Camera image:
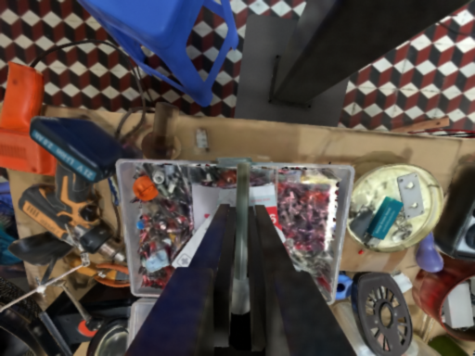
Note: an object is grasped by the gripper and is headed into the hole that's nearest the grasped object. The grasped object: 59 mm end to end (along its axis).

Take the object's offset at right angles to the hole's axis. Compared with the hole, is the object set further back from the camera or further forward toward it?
Further back
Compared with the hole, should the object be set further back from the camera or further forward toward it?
Further forward
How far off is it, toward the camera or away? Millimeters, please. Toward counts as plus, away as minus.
-4.4 mm
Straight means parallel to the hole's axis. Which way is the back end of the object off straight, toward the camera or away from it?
Away from the camera, by 8°.
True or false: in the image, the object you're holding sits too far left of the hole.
True
